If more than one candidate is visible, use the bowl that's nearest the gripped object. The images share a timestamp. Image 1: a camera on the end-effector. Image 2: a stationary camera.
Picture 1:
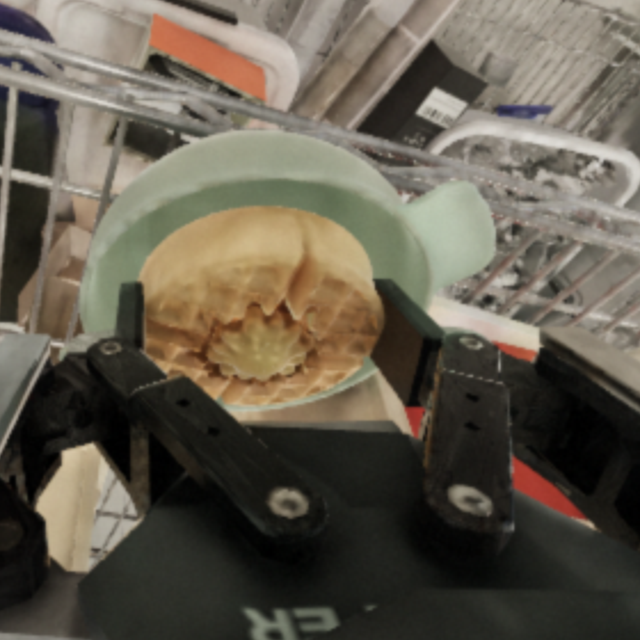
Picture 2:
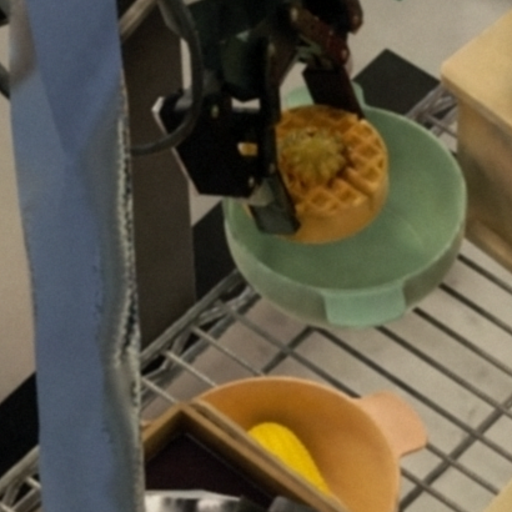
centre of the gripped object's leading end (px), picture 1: (250, 291)
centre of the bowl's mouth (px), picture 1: (250, 318)
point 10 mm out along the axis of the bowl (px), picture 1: (253, 341)
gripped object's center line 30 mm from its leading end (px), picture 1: (260, 367)
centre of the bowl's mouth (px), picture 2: (344, 197)
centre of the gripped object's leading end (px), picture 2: (313, 188)
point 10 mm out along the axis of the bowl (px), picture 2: (344, 184)
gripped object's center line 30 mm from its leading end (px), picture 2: (314, 147)
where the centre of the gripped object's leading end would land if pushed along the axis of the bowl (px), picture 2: (313, 190)
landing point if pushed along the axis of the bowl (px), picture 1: (250, 287)
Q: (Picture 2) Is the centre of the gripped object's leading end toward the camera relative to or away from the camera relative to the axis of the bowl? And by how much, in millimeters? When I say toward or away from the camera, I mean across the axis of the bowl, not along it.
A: away, 4.8 mm
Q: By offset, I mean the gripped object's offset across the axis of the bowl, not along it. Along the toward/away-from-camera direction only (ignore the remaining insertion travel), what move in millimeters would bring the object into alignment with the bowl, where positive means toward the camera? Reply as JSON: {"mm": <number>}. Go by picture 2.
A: {"mm": 4.8}
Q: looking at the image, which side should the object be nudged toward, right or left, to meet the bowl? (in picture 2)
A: right
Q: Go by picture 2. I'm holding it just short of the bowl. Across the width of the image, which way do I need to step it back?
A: To the right.
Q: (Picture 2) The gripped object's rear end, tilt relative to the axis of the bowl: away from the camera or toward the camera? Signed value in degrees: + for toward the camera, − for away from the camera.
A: 0
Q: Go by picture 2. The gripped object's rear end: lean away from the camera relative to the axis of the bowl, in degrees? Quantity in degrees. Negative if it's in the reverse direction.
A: 0
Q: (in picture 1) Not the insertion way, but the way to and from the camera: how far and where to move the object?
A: 15.7 mm farther from the camera
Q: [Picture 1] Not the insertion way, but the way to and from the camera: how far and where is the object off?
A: 15.7 mm too close to the camera
